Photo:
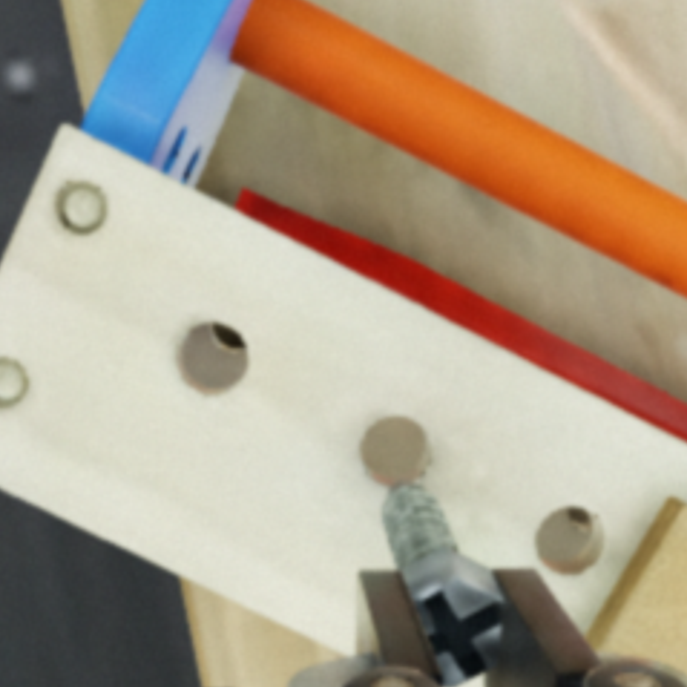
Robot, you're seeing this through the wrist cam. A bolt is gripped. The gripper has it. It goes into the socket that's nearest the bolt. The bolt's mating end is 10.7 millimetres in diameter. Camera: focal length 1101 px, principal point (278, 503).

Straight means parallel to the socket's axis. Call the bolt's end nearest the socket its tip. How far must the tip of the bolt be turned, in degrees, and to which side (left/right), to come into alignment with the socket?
3 degrees, right
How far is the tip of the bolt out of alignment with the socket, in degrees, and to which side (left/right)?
3 degrees, left
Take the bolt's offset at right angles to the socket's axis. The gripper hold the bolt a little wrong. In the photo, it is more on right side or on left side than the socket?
Right side
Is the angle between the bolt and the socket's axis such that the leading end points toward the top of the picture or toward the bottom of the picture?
up
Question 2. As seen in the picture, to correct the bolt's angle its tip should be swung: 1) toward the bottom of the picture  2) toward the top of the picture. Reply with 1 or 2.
1
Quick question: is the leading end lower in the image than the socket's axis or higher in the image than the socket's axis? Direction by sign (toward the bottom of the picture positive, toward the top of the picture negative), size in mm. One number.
7.0
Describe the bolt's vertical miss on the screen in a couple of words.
Too far down
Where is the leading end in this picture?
(405, 496)
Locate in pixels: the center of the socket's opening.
(395, 451)
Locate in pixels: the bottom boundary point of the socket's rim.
(394, 486)
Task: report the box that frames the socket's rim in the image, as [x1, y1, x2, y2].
[360, 416, 430, 485]
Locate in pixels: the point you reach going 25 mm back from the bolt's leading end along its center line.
(425, 555)
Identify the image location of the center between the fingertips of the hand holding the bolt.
(442, 629)
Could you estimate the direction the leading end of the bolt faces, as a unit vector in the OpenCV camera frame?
[-0.04, -0.41, 0.91]
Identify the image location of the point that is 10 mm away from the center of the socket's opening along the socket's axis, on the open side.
(400, 460)
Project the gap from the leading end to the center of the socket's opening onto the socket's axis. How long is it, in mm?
Can't tell exactly when looking along the axis: probably 5 to 28 mm. A look from the side would help.
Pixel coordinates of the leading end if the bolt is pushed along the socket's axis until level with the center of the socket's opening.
(400, 485)
